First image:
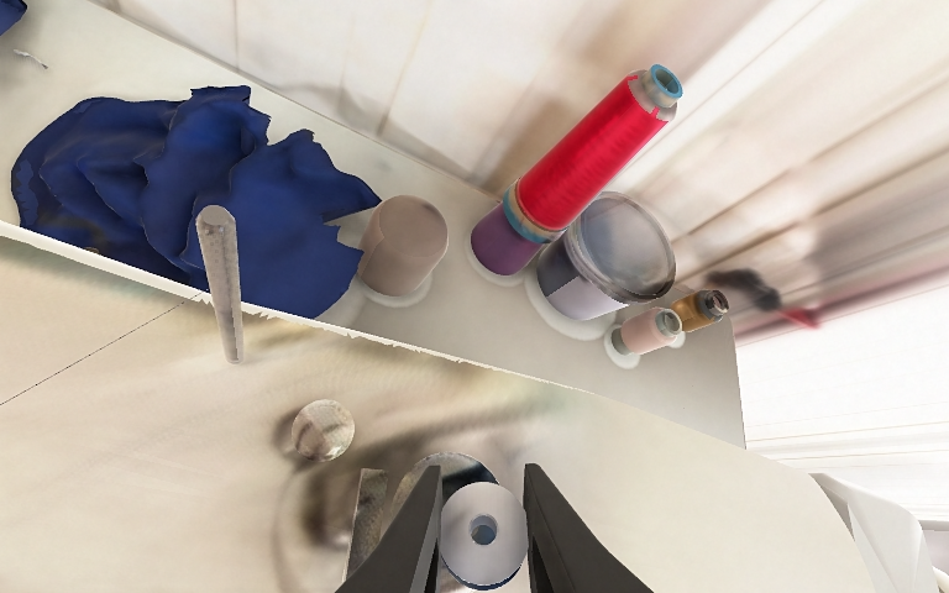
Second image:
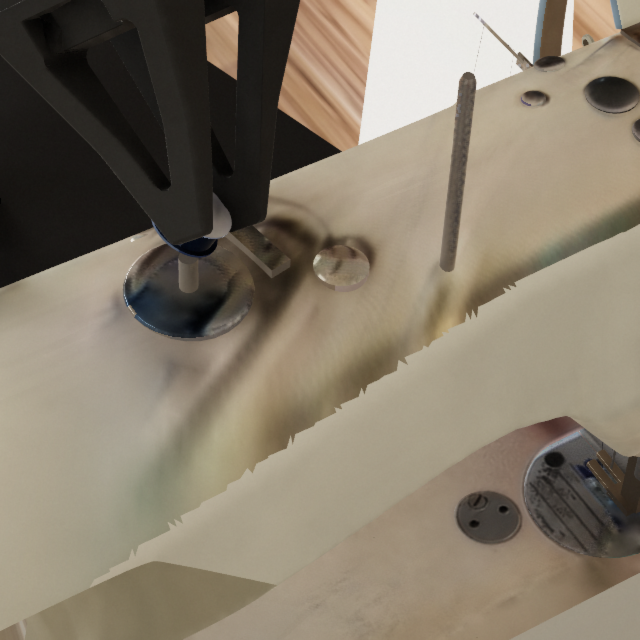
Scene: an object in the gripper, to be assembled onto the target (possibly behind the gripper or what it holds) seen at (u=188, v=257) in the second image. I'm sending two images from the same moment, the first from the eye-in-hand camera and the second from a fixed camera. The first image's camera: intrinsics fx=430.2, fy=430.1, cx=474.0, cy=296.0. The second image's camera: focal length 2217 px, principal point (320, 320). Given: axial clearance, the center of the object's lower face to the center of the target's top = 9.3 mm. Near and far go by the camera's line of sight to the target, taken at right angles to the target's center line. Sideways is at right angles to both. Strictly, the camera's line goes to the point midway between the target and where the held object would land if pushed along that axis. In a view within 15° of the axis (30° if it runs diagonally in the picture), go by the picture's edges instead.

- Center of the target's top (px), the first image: (469, 524)
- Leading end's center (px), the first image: (483, 538)
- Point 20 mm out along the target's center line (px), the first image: (506, 530)
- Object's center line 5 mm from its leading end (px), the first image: (483, 533)
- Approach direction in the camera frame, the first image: [-0.42, 0.37, 0.83]
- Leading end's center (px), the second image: (183, 228)
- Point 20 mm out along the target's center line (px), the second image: (187, 207)
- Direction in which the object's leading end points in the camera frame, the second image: [-0.53, 0.62, 0.59]
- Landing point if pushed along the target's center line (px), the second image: (184, 251)
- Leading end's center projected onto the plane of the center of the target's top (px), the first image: (467, 535)

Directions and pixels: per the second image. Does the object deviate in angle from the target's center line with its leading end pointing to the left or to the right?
Left

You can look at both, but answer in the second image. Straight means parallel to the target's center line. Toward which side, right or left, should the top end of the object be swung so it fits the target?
left

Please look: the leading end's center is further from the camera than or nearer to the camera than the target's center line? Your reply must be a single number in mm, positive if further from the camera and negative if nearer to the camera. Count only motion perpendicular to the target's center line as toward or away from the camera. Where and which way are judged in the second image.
2.2

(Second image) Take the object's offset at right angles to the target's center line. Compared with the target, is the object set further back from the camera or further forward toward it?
Further back

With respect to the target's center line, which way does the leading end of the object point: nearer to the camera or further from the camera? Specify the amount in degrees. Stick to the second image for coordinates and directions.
Nearer, 2.9°

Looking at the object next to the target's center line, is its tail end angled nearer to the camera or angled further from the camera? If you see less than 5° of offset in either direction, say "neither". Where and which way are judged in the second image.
neither
